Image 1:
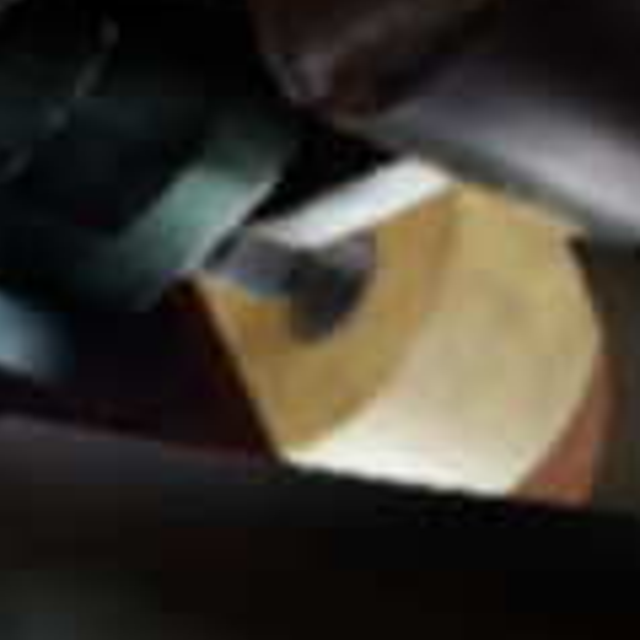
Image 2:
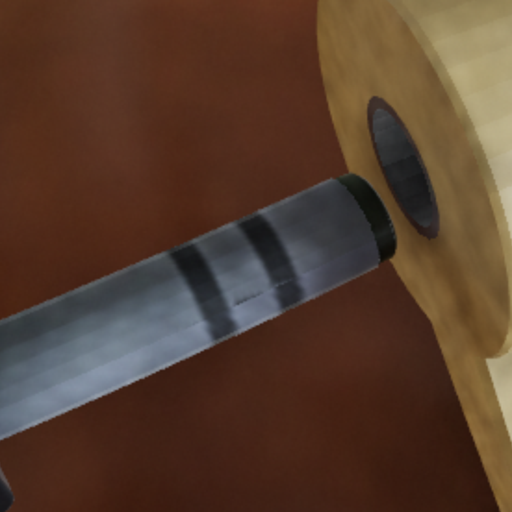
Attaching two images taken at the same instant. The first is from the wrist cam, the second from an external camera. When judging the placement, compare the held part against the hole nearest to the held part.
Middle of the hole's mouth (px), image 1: [332, 286]
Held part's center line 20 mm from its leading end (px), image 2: [143, 318]
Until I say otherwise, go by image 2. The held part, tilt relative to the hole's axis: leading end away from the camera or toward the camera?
Away
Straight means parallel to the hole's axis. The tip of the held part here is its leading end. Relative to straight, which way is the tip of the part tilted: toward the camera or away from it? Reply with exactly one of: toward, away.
away
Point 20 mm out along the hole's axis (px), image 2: [160, 259]
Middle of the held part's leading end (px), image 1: [292, 270]
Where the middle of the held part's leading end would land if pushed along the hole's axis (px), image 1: [315, 283]
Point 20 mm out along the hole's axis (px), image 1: [162, 190]
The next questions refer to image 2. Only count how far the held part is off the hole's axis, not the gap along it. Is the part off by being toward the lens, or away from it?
Away from the lens, 1.4 mm.
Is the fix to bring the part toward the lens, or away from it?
Toward the lens, 1.4 mm.
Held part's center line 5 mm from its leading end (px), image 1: [249, 252]
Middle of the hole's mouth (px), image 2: [401, 168]
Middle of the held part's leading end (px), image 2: [375, 212]
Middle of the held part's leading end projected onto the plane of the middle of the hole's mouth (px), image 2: [408, 199]
